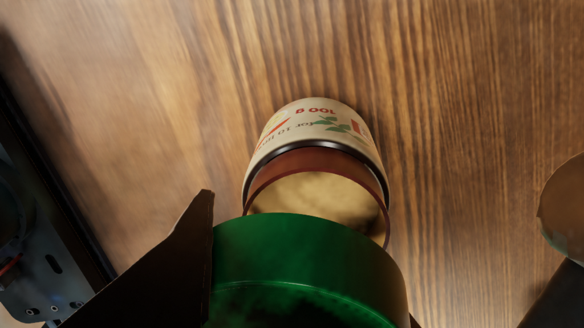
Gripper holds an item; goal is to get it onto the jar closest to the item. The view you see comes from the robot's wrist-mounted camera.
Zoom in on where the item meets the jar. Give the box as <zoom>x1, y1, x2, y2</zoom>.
<zoom>170, 28, 470, 328</zoom>
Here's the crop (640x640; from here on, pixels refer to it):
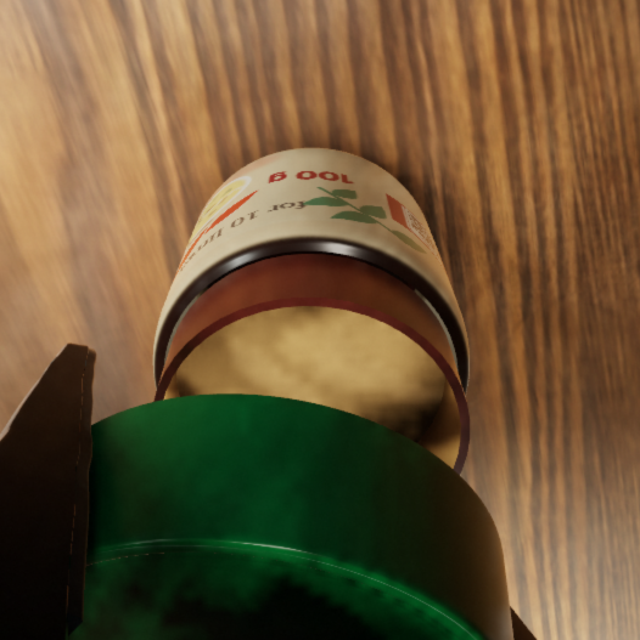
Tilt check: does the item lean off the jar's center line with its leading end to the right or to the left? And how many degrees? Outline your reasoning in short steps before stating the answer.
Leading end at [259, 564]
10 mm back along its center line: [250, 629]
If it were straight, that would be at [254, 621]
The difference has a component of 3.6 px to the left
At about 7.57 px/mm, that's 3.6 / 7.57 = 0.5 mm
Its tail end leans asin(0.5 / 10) = 3° that way, so its leading end points to the right
Answer: right, 3°
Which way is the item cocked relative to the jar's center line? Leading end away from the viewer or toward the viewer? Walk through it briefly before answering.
Leading end at [259, 564]
10 mm back along its center line: [250, 629]
If it were straight, that would be at [254, 621]
The difference has a component of 9.4 px away from the viewer
At about 5.36 px/mm, that's 9.4 / 5.36 = 1.8 mm
Its tail end leans asin(1.8 / 10) = 10° that way, so its leading end points toward the viewer
Answer: toward
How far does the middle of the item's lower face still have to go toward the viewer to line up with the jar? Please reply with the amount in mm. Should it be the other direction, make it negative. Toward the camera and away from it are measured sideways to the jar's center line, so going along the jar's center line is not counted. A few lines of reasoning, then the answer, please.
Leading end at [259, 564], jar at [308, 438]
Gap along the axis ≈ 36.4 mm
Pushed straight on, it lands at [272, 416]
Its miss has a component of 20.5 px toward the viewer
Scale that way ≈ 4.44 px/mm
Offset = 20.5 / 4.44 = 4.6 mm
Answer: -4.6
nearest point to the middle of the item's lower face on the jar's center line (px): [306, 591]
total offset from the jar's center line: 8.3 mm
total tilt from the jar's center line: 10°
